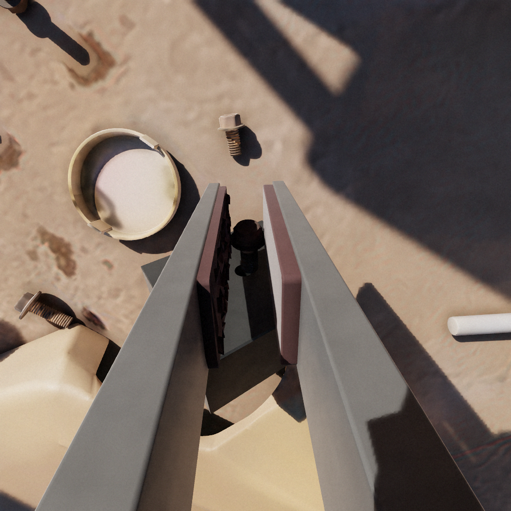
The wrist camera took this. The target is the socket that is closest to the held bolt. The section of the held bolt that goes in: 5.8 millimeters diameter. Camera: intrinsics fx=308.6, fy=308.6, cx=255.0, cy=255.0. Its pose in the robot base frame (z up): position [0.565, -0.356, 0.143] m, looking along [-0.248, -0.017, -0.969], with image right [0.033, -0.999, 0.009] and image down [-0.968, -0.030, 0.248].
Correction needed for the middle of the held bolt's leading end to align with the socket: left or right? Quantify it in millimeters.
left, 2.3 mm
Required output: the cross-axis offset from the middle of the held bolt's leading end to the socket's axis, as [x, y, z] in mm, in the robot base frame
[0.7, 2.4, -1.9]
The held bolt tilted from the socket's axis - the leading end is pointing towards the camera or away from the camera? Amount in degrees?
away, 4°
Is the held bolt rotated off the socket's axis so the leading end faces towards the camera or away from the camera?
away
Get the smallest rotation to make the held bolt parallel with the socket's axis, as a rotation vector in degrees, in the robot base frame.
[0, 4, 0]
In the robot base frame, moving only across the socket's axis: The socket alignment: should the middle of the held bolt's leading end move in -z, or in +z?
-z
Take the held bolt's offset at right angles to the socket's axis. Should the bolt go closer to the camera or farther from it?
Farther
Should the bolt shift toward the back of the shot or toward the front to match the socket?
Toward the back
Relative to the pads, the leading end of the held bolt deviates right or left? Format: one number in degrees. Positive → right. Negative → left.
1
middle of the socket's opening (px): x=243, y=270
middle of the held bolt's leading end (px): x=250, y=268
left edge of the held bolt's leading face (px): x=241, y=269
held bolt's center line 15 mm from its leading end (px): x=248, y=234
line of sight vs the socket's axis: 49°
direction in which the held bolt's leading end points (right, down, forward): [0.03, 0.74, 0.68]
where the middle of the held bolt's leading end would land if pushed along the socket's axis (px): x=250, y=274
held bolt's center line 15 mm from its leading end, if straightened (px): x=248, y=232
